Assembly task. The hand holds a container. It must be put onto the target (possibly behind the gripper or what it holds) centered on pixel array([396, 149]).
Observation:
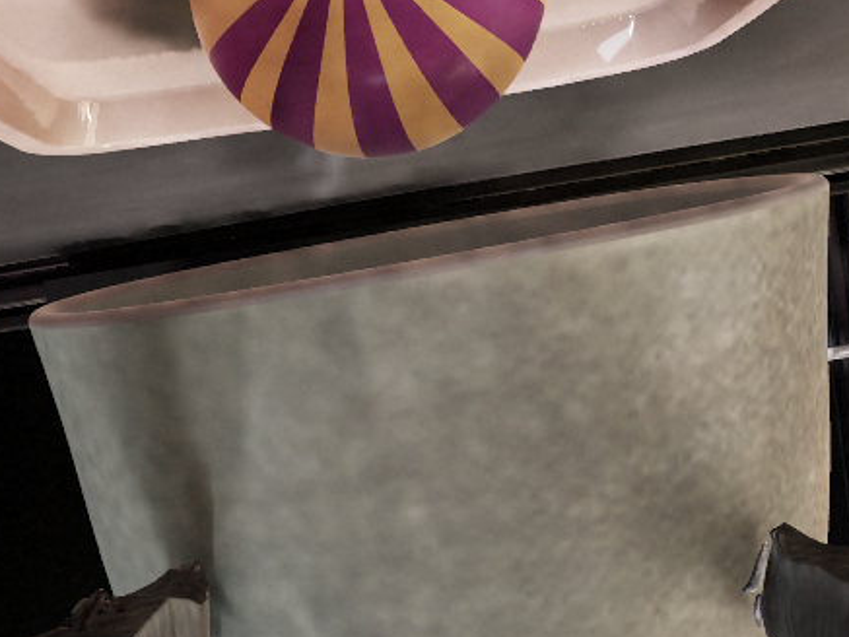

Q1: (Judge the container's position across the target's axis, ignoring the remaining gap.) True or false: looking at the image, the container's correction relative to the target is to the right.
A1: False

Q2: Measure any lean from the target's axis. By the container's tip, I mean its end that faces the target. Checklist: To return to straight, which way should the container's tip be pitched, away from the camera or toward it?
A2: The tip should be pitched 6.9° away from the camera.
